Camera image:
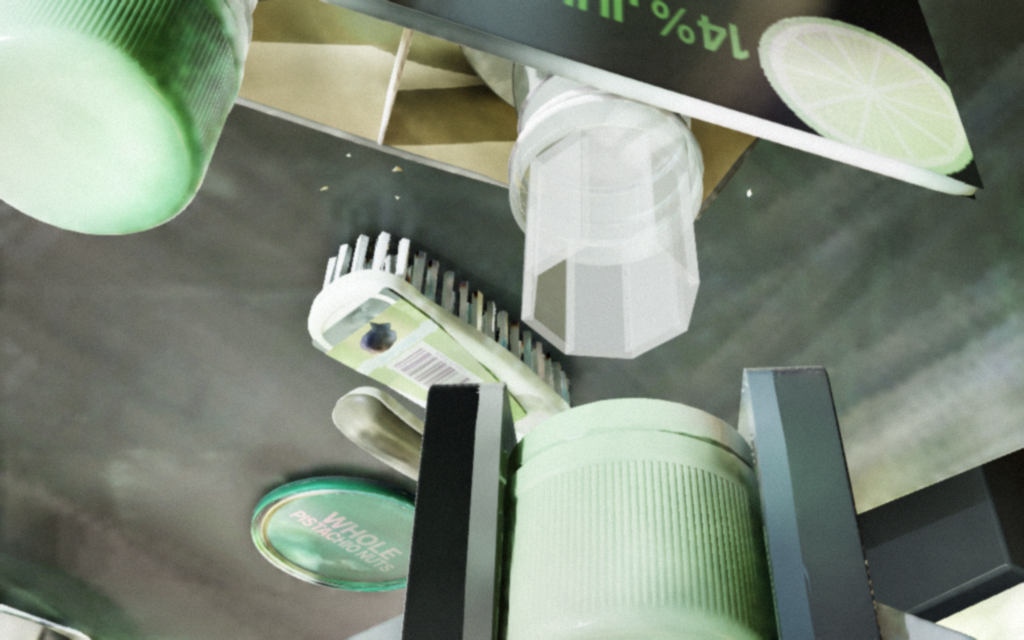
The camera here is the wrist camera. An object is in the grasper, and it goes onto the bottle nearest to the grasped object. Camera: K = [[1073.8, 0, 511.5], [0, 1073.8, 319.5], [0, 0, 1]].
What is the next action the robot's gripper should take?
Tilt the object's tail end 4.2° away from the viewer, pivoting on its leading end. Move the object 1.6 mm to the left. Then push it straight on.

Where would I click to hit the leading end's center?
[630, 483]

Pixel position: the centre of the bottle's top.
[608, 301]

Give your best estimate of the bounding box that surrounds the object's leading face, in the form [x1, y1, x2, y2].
[502, 396, 759, 557]

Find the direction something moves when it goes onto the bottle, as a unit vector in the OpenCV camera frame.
[0.04, -0.74, 0.68]

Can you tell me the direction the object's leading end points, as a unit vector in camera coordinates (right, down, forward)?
[0.04, -0.68, 0.73]

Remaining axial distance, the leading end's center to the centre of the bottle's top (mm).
24.4 mm

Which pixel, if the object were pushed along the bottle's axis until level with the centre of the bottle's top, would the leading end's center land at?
[623, 302]

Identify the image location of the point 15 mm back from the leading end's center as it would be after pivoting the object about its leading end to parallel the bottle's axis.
[635, 626]
